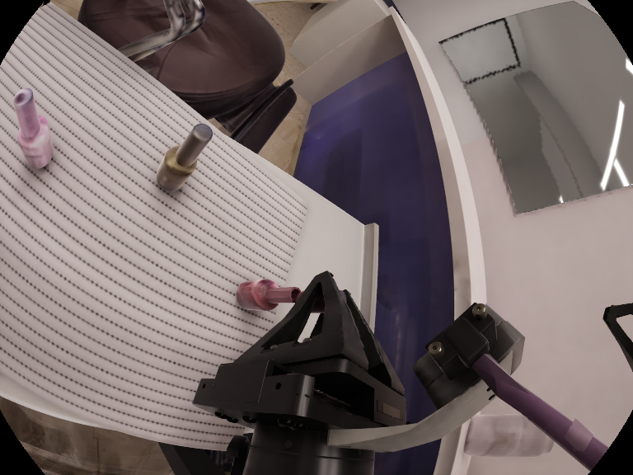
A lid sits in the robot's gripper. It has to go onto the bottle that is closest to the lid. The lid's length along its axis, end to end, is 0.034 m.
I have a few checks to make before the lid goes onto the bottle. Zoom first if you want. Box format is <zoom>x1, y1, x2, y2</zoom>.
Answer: <zoom>250, 270, 350, 370</zoom>
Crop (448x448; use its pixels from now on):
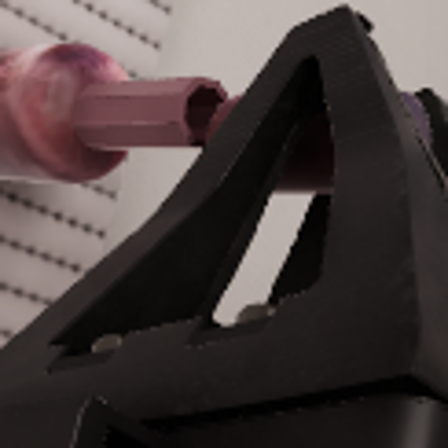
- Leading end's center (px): [239, 144]
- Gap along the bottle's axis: 4 mm
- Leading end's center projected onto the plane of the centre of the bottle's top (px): [221, 144]

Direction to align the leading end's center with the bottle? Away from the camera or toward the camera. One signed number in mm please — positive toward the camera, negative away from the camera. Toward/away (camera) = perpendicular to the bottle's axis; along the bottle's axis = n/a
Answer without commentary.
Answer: +3

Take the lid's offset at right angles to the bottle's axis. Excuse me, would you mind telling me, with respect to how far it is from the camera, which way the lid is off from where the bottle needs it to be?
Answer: Too far from the camera
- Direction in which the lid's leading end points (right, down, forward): [-0.73, 0.19, 0.66]
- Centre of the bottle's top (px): [205, 113]
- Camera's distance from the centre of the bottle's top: 18.1 cm
